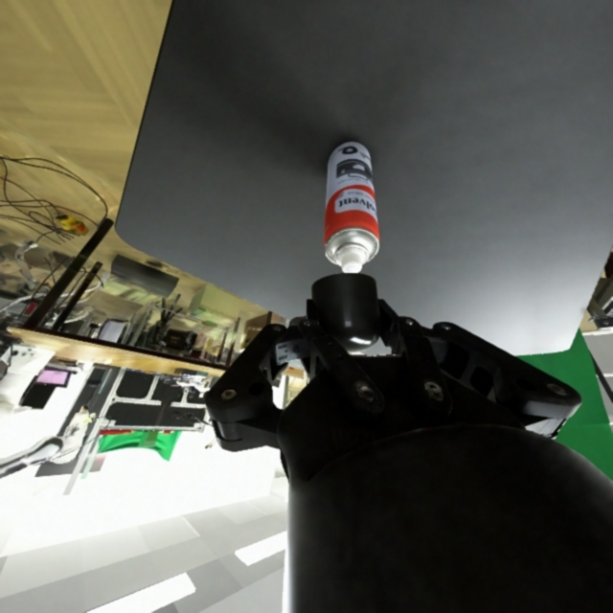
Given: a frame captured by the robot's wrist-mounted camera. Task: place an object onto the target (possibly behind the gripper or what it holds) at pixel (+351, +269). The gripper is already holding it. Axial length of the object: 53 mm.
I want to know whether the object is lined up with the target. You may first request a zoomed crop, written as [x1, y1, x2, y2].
[250, 210, 400, 360]
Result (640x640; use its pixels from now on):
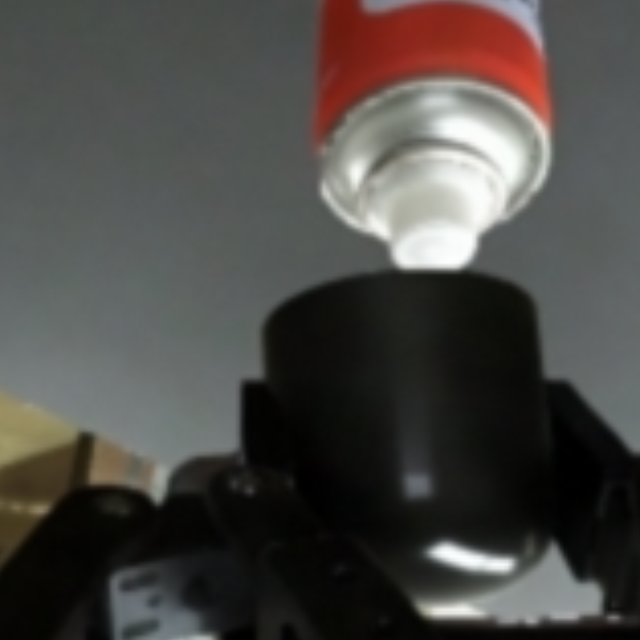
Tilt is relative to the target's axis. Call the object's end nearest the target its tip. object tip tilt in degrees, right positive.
-3.1
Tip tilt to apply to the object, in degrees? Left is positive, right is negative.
-3.1°
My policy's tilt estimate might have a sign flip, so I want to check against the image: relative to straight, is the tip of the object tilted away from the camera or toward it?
The tip is tilted toward the camera.
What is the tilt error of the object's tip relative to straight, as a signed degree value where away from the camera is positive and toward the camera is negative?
-10.7°
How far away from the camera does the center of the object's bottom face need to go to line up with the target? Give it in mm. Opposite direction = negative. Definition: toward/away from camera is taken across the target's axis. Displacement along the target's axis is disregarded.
6.8
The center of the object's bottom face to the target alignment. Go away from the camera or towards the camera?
Away
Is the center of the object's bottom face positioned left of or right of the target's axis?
Left
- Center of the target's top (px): (432, 252)
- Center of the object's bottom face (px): (395, 328)
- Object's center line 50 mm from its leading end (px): (414, 589)
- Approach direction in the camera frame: [0.08, -0.89, 0.46]
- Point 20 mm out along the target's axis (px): (434, 332)
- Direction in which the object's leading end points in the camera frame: [-0.01, -0.95, 0.30]
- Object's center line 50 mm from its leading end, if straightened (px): (397, 579)
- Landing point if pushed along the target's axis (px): (395, 233)
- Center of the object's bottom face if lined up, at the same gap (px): (434, 345)
